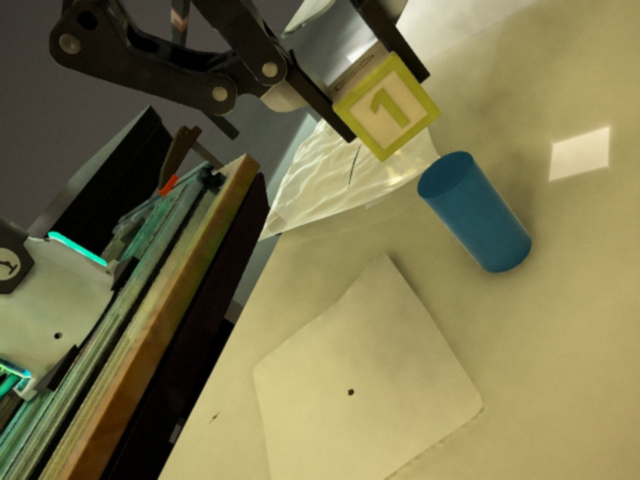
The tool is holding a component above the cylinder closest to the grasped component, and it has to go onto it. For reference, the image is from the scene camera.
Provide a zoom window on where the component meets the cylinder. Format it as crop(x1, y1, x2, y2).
crop(280, 20, 480, 220)
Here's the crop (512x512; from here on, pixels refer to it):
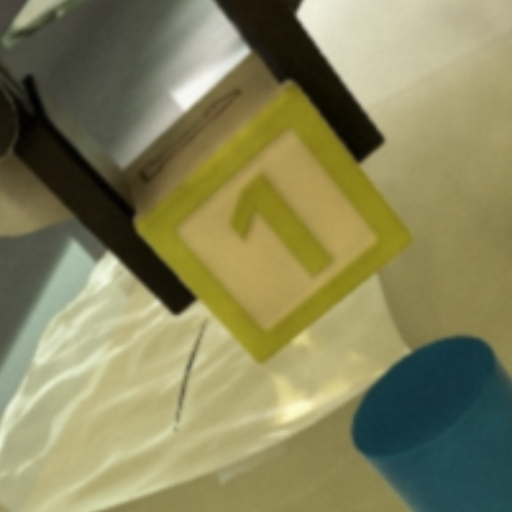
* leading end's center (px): (315, 274)
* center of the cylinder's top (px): (418, 394)
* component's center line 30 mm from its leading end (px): (197, 132)
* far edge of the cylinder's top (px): (393, 362)
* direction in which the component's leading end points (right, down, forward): [0.67, 0.60, 0.44]
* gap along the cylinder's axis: 33.6 mm
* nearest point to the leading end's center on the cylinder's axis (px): (310, 259)
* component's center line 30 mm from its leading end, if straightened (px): (200, 131)
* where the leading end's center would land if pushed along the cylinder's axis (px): (425, 411)

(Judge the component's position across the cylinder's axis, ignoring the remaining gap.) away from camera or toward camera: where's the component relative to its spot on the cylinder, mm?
toward camera, 5.6 mm

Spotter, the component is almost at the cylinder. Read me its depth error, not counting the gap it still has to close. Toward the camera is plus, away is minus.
+5.6 mm

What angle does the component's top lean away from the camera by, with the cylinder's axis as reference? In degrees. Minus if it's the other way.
2

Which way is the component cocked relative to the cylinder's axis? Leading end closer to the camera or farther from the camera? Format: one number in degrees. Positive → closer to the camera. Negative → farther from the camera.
2

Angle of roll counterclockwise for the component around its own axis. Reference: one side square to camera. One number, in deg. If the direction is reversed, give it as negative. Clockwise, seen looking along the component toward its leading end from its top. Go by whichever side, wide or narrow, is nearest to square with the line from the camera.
-2

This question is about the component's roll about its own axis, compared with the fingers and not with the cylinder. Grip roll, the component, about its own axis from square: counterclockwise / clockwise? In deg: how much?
counterclockwise, 1°
